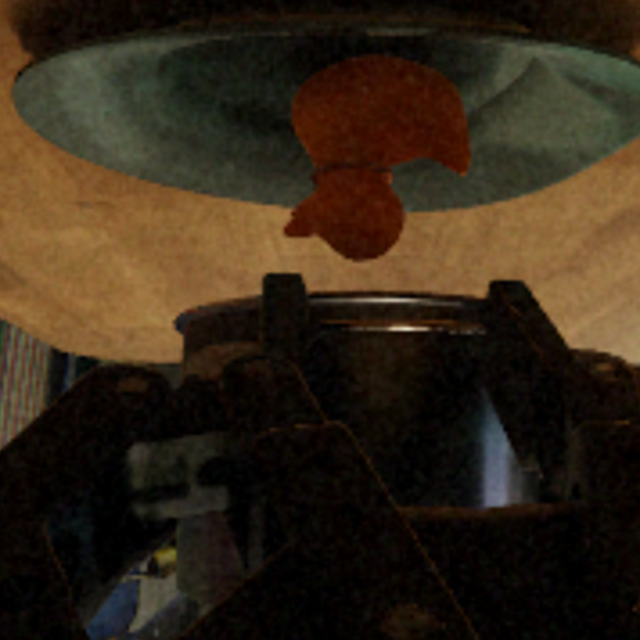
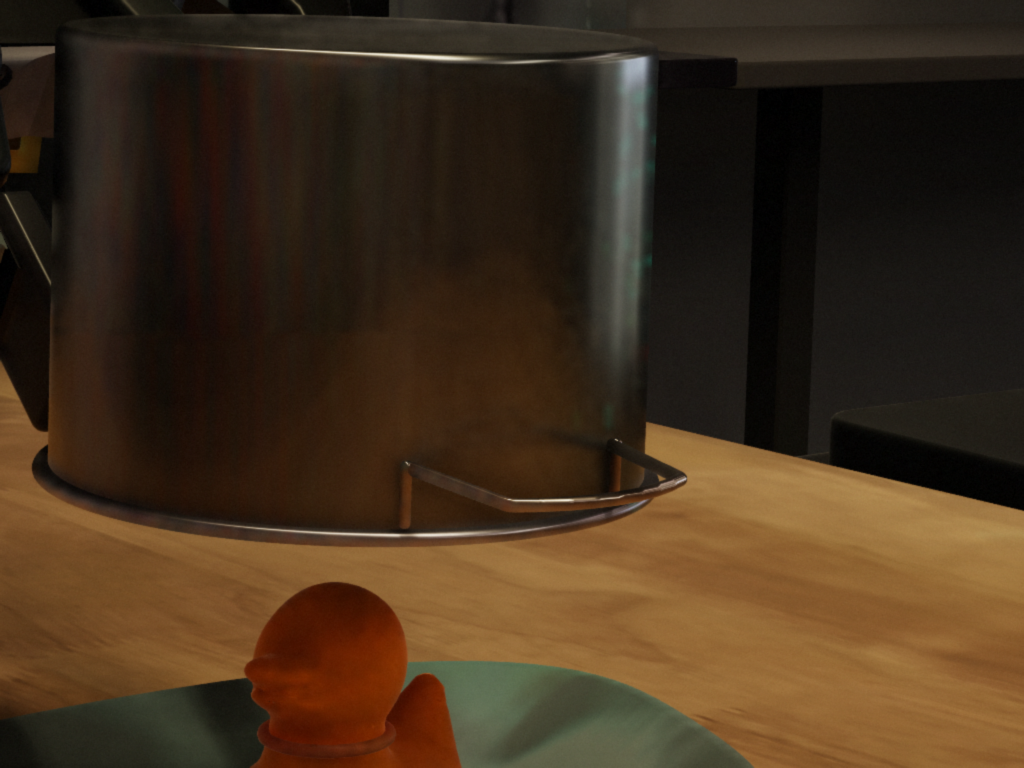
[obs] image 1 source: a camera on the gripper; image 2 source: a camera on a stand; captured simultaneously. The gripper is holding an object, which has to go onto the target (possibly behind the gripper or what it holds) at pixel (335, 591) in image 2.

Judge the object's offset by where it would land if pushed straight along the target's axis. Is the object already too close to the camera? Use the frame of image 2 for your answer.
Yes
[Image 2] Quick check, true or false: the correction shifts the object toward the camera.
False
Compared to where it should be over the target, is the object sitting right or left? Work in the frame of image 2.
right
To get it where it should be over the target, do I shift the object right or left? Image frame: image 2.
left
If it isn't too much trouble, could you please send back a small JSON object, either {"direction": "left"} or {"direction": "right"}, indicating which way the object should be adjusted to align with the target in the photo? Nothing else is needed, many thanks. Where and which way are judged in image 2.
{"direction": "left"}
